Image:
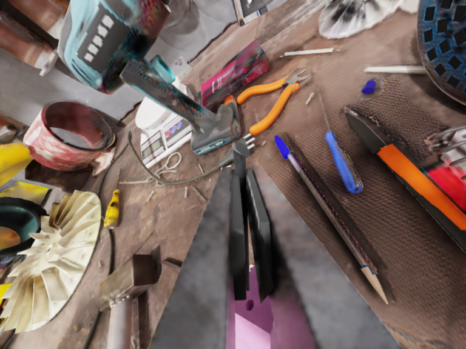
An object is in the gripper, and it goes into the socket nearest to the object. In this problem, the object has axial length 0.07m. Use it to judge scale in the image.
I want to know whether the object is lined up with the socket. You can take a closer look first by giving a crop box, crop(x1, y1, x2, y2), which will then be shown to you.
crop(160, 229, 280, 349)
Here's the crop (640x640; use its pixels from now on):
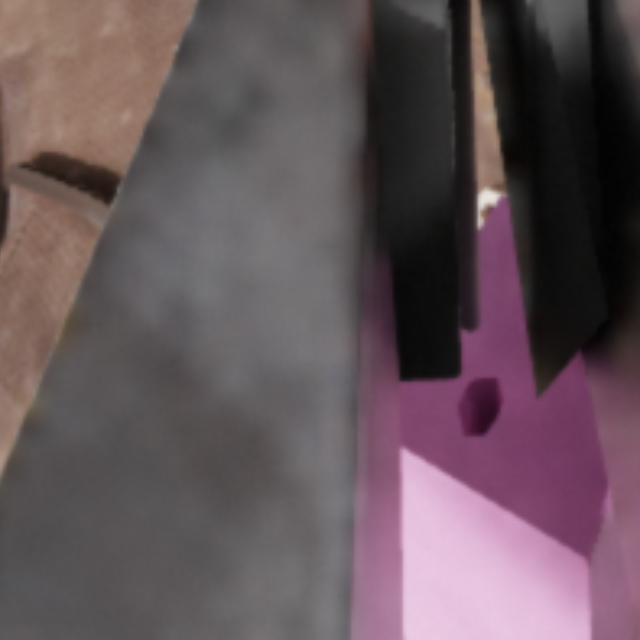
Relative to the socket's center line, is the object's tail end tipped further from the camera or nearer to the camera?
nearer
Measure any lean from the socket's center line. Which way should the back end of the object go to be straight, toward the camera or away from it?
Away from the camera, by 2°.
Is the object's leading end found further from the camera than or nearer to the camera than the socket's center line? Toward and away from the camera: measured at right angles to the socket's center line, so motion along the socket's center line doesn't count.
nearer
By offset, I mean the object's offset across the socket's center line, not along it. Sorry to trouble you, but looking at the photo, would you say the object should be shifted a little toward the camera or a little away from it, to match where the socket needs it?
away
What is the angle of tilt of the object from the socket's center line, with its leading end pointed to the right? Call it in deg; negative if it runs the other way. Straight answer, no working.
1
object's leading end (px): [474, 327]
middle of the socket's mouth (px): [479, 404]
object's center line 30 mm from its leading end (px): [452, 32]
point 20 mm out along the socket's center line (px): [469, 222]
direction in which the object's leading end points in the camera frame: [0.08, 0.97, 0.23]
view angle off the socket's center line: 39 degrees
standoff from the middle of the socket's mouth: 10.5 mm
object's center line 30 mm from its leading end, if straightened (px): [457, 25]
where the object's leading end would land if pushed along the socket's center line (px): [480, 422]
